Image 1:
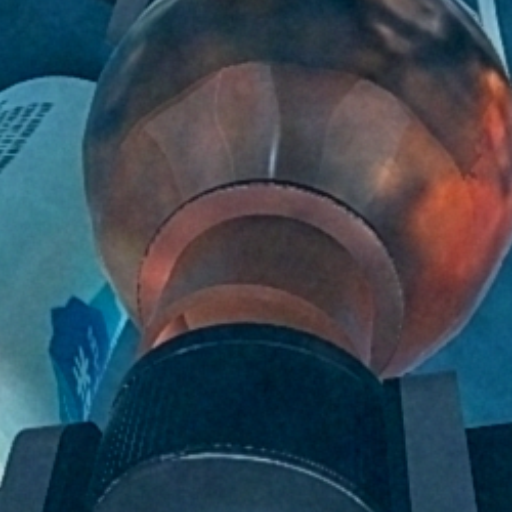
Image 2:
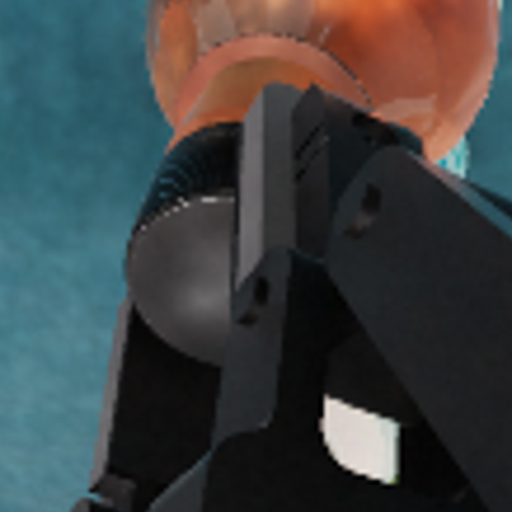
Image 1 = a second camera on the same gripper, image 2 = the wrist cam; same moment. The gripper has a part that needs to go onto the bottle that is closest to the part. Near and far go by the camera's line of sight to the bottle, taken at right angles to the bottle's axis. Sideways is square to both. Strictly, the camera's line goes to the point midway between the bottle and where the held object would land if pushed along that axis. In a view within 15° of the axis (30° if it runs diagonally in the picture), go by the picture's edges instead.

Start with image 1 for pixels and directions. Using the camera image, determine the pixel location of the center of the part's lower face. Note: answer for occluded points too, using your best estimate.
(253, 438)
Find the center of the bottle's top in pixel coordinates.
(248, 388)
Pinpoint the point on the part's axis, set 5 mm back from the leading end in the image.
(250, 472)
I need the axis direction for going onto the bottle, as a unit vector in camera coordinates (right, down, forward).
[0.14, -0.58, 0.80]
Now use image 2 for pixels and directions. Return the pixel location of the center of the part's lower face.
(254, 212)
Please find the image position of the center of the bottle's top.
(246, 185)
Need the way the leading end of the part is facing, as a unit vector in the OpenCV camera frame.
[0.11, -0.45, 0.89]
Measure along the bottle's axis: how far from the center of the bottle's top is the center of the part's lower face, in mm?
5.8 mm
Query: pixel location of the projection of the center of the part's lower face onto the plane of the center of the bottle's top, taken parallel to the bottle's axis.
(264, 190)
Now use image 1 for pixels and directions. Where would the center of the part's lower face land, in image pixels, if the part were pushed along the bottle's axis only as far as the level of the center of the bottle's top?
(261, 405)
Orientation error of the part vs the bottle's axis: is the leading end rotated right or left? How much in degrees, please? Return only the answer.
Left, 5°
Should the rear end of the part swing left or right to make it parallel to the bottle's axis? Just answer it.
Left
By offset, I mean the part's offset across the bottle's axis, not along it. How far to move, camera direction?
1.9 mm toward the camera.
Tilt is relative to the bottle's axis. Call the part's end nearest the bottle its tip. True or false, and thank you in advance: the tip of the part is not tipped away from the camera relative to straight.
True
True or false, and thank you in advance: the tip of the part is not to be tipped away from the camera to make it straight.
False
